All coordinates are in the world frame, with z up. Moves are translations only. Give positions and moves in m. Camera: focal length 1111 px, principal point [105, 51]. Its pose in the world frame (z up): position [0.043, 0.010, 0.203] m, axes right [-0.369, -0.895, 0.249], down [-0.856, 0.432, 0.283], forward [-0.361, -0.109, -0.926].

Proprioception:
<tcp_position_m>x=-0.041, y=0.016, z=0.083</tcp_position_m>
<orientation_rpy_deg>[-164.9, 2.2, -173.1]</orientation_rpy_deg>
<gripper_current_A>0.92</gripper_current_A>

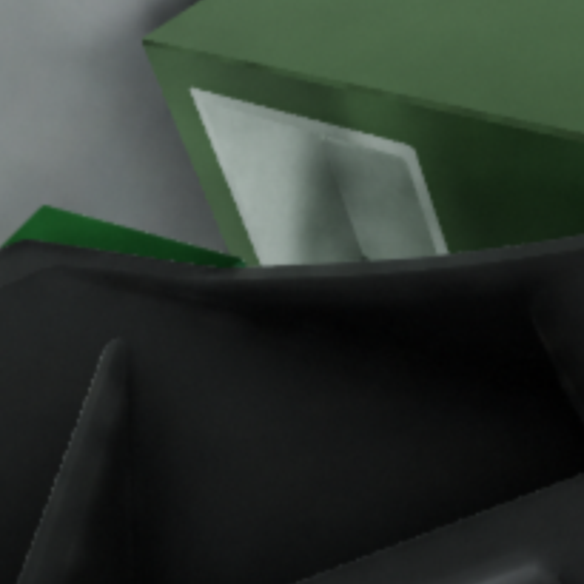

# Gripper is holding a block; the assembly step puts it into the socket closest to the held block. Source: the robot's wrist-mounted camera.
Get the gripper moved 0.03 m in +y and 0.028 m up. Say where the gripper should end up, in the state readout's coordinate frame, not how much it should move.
x=-0.041, y=0.046, z=0.111
